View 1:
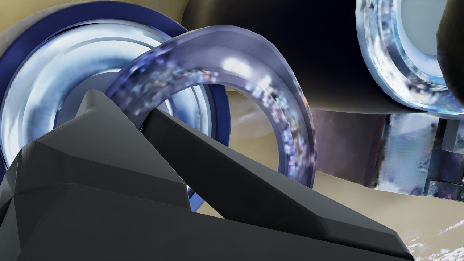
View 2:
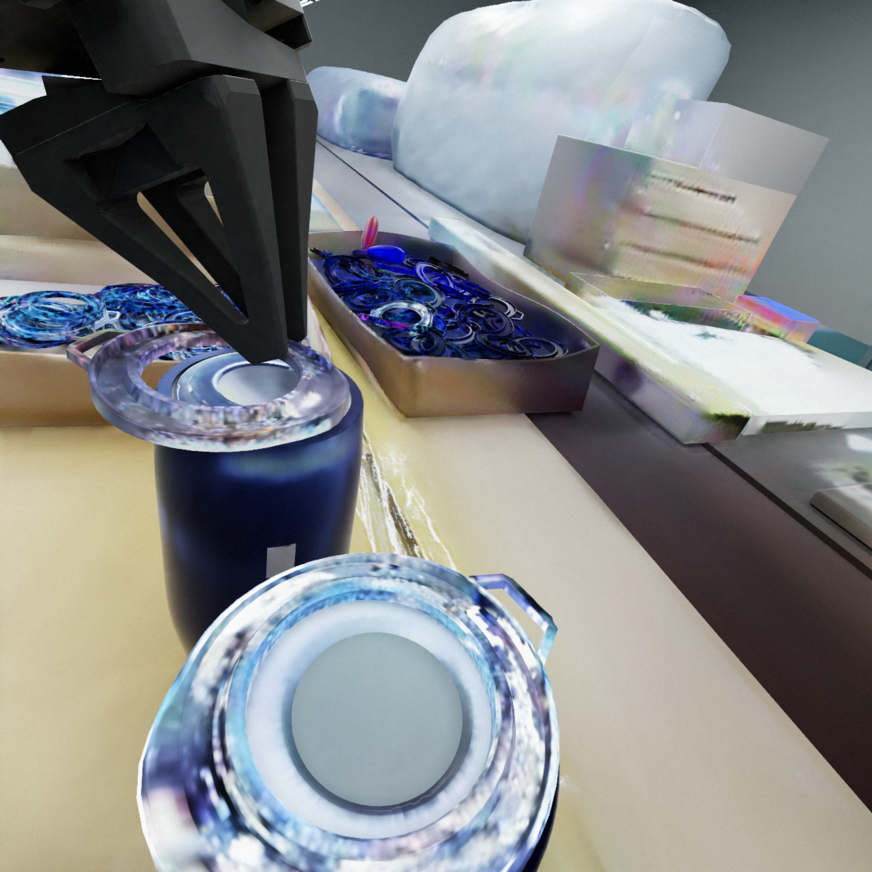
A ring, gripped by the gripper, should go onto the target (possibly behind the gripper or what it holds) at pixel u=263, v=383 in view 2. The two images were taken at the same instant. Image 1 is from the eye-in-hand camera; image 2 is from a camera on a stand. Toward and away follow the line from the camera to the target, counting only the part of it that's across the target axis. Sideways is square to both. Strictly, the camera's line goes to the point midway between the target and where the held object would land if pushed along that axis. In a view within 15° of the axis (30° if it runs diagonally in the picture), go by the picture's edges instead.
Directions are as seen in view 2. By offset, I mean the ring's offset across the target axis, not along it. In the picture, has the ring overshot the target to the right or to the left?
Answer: It has overshot to the left.

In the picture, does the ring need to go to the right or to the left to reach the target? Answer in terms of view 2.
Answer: It needs to go to the right.

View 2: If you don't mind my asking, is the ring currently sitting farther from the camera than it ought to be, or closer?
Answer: closer
